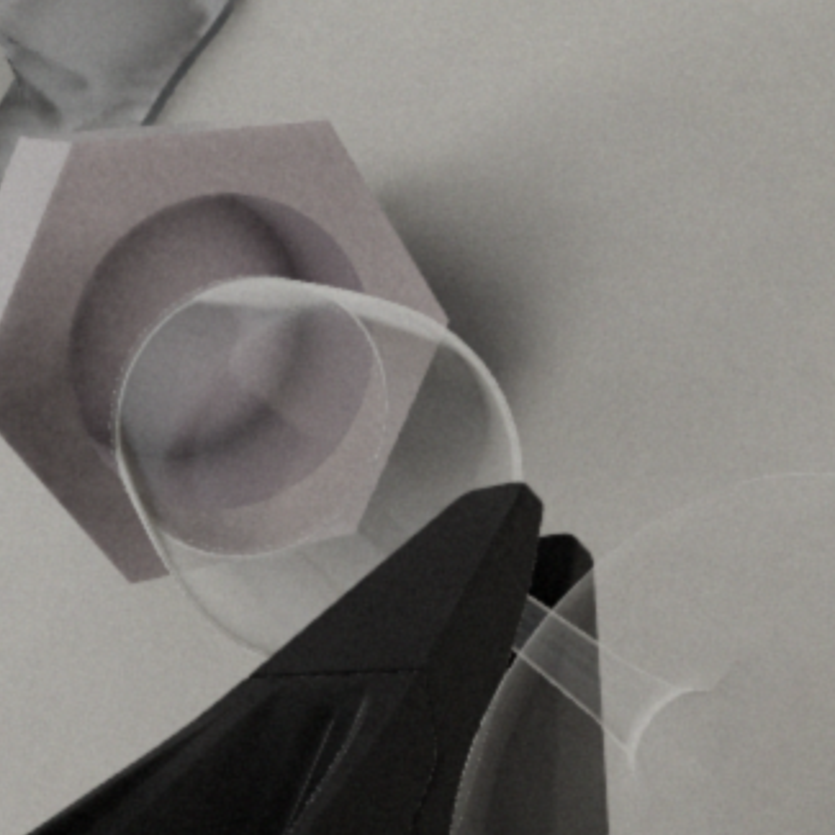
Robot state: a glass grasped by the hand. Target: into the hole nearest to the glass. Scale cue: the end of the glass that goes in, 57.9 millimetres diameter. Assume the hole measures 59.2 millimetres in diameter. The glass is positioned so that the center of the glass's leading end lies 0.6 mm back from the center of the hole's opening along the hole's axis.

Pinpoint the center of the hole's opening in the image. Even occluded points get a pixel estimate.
(228, 357)

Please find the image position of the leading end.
(252, 418)

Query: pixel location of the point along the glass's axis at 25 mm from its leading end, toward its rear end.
(299, 454)

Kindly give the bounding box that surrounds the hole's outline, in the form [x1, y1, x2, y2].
[67, 193, 373, 509]

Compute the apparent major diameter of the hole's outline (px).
321

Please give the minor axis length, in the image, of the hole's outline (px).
299

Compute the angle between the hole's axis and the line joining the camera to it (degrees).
22

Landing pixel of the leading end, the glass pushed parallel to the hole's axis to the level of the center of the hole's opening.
(251, 417)

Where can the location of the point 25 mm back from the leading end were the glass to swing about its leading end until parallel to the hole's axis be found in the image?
(302, 453)

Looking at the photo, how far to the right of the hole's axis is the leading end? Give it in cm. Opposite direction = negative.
0.43

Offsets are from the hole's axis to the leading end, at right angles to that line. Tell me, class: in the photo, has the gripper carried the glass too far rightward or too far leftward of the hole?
It has carried it too far rightward.

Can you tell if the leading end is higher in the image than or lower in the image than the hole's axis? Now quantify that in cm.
1.20 cm lower

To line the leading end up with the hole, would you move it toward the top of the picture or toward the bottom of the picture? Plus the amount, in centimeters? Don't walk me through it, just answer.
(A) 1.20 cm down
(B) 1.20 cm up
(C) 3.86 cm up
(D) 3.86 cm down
B

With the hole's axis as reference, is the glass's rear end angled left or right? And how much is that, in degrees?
1° left

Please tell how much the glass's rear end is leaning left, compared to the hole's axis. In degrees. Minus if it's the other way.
1

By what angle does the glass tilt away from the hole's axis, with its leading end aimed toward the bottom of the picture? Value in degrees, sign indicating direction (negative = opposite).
0
